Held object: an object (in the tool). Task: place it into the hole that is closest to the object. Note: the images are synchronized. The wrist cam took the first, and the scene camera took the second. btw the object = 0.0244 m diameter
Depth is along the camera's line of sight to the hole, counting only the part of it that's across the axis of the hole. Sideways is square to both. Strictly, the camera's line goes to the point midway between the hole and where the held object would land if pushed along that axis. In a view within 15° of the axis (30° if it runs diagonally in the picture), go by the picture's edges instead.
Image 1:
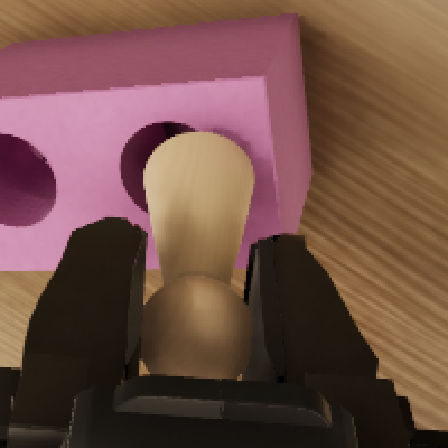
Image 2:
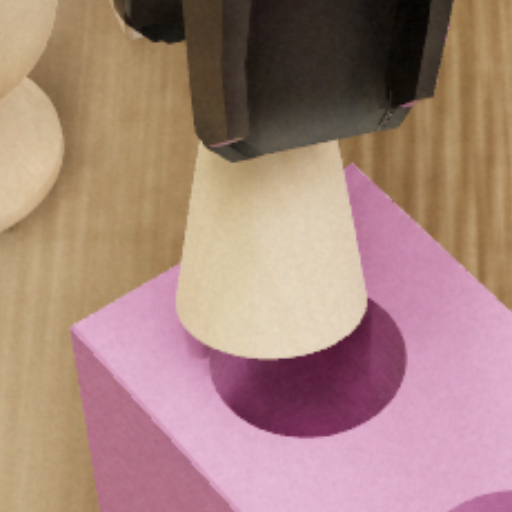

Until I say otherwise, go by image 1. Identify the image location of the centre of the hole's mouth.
(172, 173)
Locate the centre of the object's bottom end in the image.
(198, 179)
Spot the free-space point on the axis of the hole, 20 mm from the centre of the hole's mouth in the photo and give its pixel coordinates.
(148, 212)
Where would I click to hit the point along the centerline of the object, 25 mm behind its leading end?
(197, 247)
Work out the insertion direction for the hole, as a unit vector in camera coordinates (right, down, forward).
[0.27, -0.45, 0.85]
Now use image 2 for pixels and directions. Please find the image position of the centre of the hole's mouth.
(307, 358)
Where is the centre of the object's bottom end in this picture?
(271, 302)
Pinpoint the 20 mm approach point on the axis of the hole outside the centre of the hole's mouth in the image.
(303, 256)
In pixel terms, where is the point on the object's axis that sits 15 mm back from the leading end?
(269, 204)
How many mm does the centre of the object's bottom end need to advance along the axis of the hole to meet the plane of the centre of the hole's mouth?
4 mm
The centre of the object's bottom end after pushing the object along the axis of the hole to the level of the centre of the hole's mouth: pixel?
(272, 323)
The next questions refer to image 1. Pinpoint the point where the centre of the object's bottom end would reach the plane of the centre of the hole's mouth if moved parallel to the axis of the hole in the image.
(203, 171)
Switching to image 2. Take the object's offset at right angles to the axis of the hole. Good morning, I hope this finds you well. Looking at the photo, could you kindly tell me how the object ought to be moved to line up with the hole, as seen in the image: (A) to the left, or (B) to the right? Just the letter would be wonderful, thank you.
B
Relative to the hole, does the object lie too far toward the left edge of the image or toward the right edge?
It lies too far toward the left edge.
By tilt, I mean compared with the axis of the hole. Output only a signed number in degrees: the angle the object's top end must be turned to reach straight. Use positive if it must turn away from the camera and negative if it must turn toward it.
-14
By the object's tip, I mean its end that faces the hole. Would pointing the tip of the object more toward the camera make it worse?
Yes
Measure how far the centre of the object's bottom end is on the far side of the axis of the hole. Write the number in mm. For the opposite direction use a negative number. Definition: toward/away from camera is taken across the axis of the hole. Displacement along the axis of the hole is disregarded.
6
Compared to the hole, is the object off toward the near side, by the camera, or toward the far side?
Toward the far side, 6 mm.
